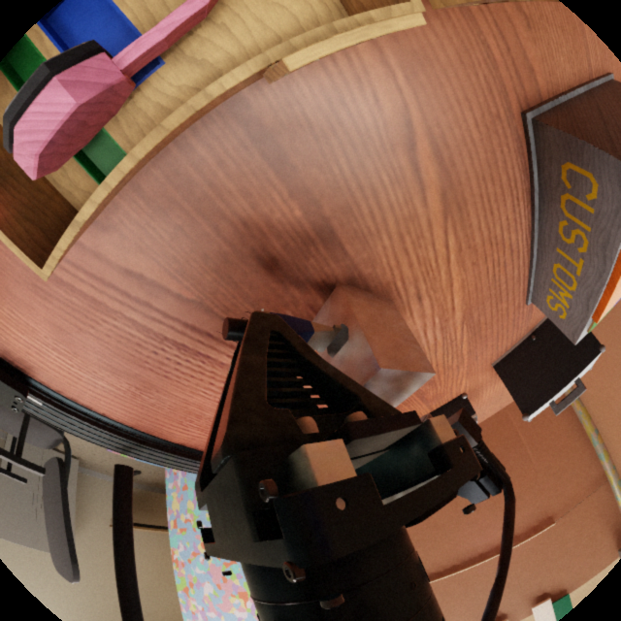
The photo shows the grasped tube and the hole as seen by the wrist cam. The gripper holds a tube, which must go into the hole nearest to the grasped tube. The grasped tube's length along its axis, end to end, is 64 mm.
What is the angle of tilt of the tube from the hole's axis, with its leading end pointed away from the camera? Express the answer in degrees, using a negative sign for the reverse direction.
+4
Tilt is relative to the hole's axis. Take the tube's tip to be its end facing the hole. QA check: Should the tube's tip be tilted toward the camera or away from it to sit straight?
The tip should be tilted 4° toward the camera.
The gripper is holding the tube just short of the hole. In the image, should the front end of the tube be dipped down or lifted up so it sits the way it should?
down
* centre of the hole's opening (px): [337, 340]
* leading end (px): [331, 339]
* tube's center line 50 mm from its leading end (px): [252, 331]
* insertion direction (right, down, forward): [0.85, 0.21, 0.48]
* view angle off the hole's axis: 54 degrees
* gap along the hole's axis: 4.3 mm
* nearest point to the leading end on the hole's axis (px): [331, 339]
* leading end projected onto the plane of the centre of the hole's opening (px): [337, 340]
